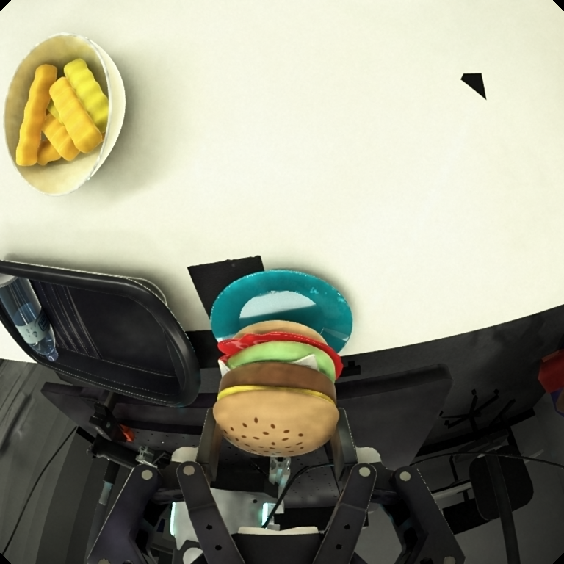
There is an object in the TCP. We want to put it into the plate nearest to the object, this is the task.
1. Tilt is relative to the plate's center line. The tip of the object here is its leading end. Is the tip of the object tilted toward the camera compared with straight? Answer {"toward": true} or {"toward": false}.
{"toward": true}

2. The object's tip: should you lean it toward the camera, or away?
away
